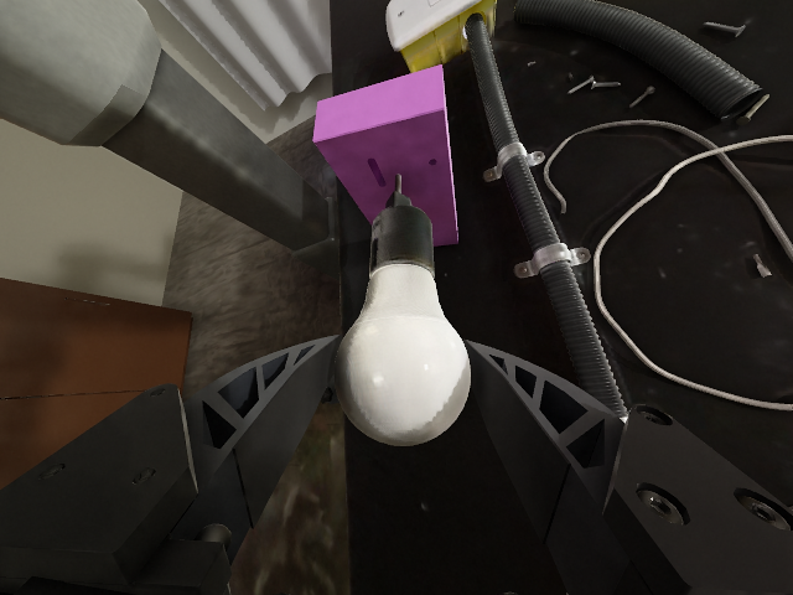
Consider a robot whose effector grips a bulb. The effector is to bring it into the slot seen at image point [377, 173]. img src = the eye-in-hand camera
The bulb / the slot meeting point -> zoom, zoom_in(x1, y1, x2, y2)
zoom_in(300, 130, 500, 330)
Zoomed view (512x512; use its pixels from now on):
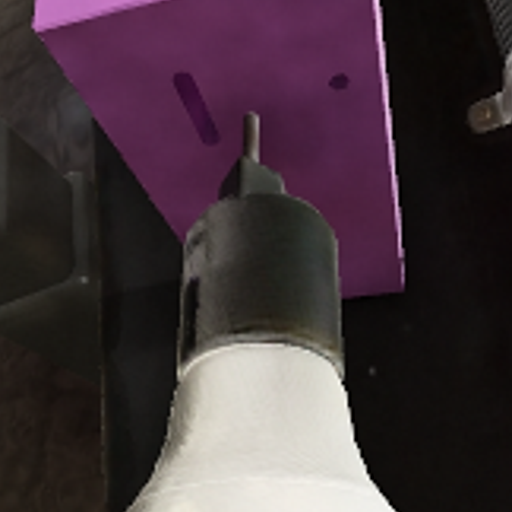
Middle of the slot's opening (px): (197, 111)
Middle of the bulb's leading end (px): (260, 149)
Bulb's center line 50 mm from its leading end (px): (261, 326)
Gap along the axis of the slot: 6 mm
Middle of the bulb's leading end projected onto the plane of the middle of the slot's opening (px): (261, 128)

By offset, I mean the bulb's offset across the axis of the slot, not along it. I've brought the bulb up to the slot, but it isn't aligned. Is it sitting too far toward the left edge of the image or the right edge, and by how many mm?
The right edge, 15 mm

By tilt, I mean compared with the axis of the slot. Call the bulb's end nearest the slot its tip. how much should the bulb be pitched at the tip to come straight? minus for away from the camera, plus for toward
+8°

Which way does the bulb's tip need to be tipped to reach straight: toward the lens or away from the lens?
Toward the lens, by 8°.

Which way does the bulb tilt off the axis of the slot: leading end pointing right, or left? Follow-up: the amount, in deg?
0°

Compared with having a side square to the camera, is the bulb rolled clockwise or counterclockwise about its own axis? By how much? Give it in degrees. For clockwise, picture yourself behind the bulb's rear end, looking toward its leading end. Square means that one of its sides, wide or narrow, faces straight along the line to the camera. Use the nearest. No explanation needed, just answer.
Counterclockwise, 14°

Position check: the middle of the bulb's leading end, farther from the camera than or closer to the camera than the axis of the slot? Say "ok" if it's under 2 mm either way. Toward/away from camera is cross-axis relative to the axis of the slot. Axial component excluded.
Farther

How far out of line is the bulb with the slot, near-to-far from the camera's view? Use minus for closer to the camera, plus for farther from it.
+5 mm
